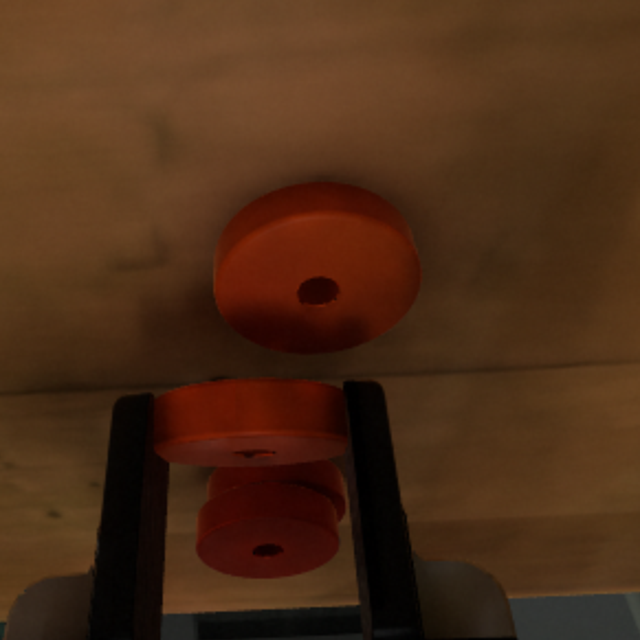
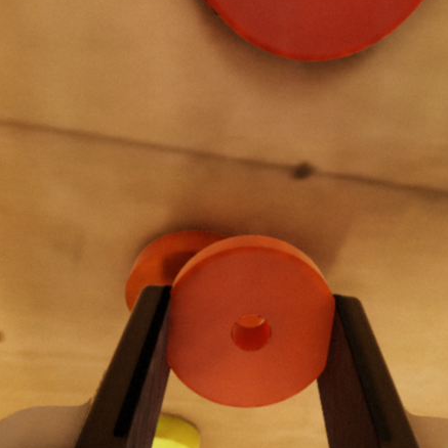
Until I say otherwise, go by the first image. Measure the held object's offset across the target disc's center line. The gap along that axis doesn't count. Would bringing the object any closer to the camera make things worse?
No

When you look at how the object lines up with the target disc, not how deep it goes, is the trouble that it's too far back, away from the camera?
Yes

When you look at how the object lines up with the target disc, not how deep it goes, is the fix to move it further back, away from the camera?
No

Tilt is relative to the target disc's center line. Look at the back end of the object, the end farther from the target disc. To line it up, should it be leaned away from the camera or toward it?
Toward it

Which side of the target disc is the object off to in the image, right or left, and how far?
Left, 14 mm

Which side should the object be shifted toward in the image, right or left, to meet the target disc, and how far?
Right, 14 mm

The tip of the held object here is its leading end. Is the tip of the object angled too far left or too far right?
Too far right

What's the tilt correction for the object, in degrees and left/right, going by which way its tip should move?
2° left

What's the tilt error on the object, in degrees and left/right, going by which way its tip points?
2° right
